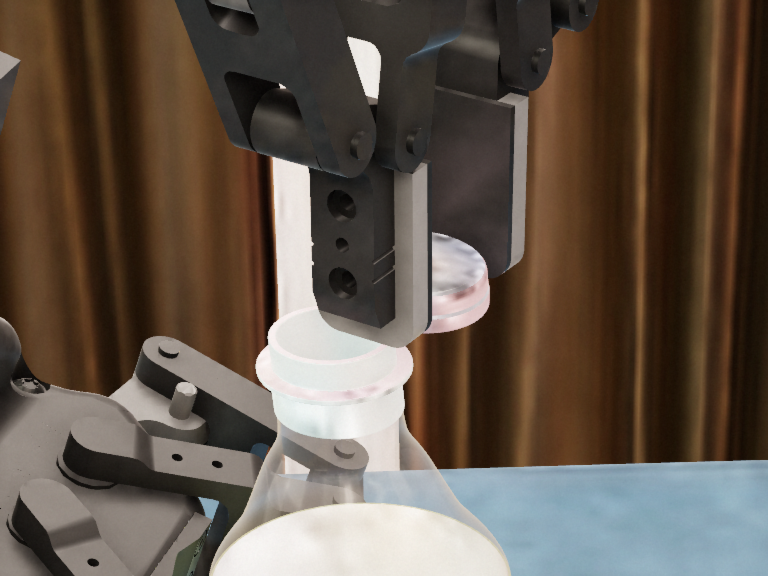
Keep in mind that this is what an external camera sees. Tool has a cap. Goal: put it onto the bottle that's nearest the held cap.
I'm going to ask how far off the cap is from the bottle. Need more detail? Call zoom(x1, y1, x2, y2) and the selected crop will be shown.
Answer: zoom(210, 126, 660, 576)
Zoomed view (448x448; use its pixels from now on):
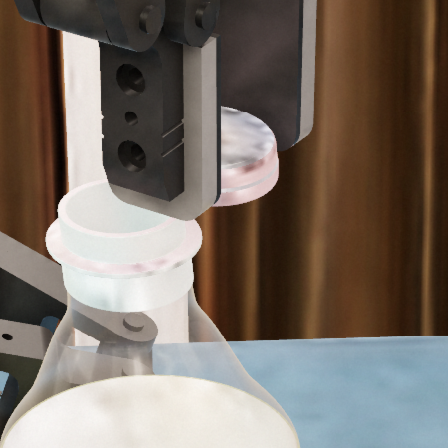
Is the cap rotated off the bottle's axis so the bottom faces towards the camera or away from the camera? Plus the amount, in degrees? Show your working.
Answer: If it were straight, the cap would be seen about 62° from end-on
It's seen about 61° from end-on
Its top leans 62 - 61 = 1° towards the camera, so its bottom points away from the camera
Final answer: 1 degree away
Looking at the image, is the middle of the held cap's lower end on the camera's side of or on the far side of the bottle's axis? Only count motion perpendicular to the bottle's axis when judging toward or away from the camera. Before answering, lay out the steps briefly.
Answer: Bottom at (206, 171), bottle at (120, 206)
Gap along the axis ≈ 6.4 mm
Pushed straight on, it lands at (206, 199)
Its miss has a component of 4.5 px away from the camera
Scale that way ≈ 2.42 px/mm
Offset = 4.5 / 2.42 = 1.9 mm
Final answer: Far side
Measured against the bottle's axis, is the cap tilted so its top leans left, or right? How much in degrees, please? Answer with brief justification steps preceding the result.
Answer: Bottom at (206, 171)
10 mm back along its center line: (209, 126)
If it were straight, that would be at (205, 125)
The difference has a component of 3.8 px right
At about 5.13 px/mm, that's 3.8 / 5.13 = 0.7 mm
Its top leans asin(0.7 / 10) = 4° that way, so its bottom points left
Final answer: 4 degrees right
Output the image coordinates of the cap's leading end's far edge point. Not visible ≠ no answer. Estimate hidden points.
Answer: (204, 136)
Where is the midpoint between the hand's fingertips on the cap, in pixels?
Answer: (211, 137)
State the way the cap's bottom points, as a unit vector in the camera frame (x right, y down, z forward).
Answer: [-0.06, 0.87, 0.49]
